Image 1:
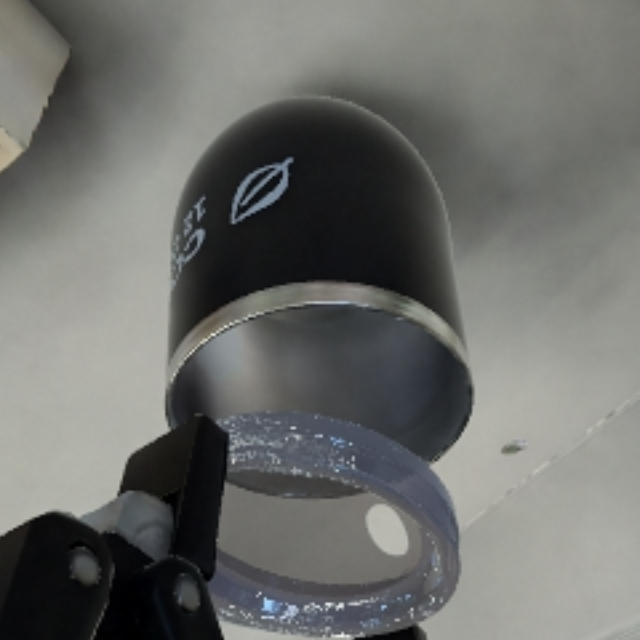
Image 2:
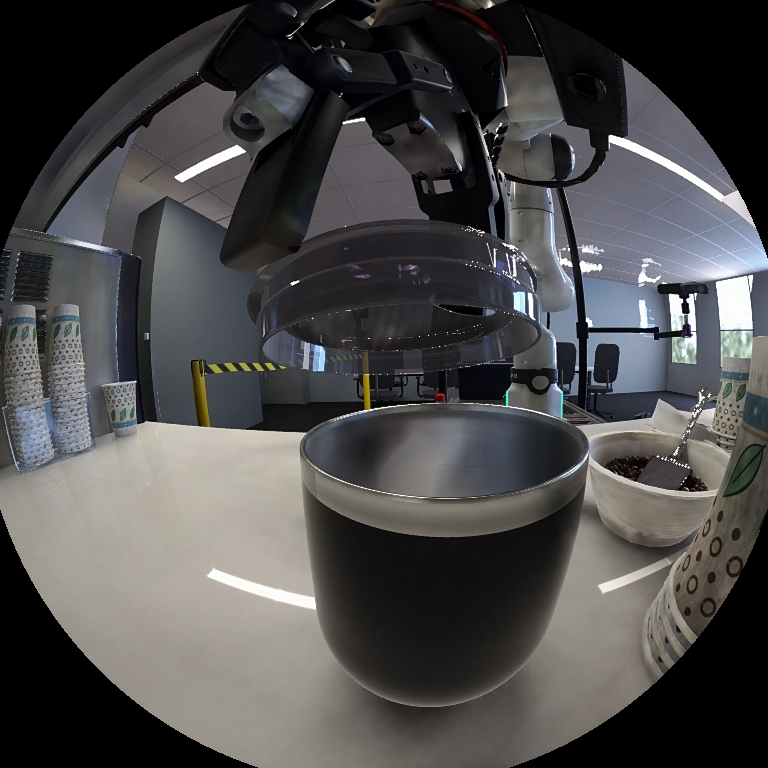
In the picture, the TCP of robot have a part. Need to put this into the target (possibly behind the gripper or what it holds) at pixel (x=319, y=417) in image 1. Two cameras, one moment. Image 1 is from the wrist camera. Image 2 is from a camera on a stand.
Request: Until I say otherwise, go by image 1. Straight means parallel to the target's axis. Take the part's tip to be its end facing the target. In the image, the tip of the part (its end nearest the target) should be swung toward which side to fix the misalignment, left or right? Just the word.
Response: left

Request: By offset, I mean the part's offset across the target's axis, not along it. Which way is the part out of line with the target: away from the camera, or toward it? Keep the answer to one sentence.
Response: It is out of line away from the camera.

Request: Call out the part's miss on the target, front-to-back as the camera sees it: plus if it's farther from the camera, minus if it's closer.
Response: +11 mm

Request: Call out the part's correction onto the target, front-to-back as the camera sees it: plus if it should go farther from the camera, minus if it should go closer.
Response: -11 mm

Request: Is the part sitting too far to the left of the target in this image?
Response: Yes

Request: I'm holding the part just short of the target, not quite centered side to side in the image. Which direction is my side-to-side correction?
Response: Rightward.

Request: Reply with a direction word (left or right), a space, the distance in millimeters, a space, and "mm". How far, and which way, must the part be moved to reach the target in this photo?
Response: right 5 mm

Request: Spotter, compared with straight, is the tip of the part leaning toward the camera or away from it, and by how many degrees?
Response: Away from the camera, 4.1°
